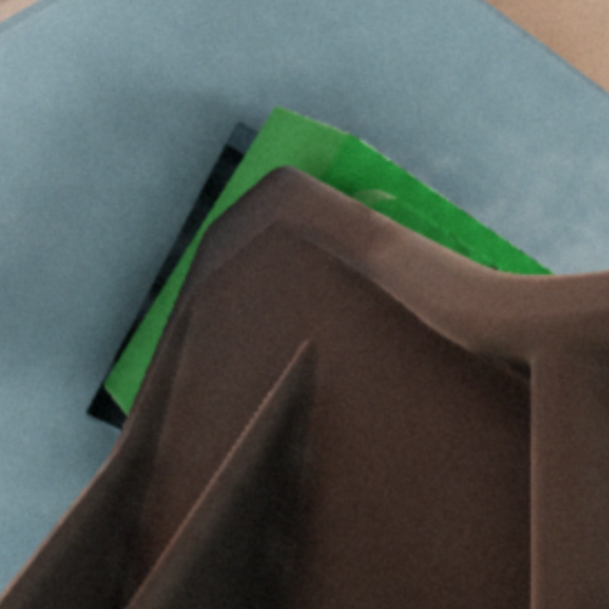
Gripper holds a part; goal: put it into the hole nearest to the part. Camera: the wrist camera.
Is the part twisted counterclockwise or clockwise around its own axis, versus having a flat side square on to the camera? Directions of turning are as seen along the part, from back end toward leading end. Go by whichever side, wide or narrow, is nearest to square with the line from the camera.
counterclockwise
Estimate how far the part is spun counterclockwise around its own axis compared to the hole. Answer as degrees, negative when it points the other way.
-1
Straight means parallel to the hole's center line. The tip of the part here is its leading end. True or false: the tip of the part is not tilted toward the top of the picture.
False
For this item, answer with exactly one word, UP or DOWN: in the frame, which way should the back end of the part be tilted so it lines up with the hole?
UP
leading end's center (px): [315, 322]
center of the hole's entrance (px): [294, 340]
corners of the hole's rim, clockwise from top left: [238, 119], [481, 273], [345, 544], [83, 417]
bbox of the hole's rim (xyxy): [83, 119, 481, 544]
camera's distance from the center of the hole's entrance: 15.4 cm
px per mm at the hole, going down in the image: 9.7
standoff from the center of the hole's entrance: 3 mm
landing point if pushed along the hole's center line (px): [302, 318]
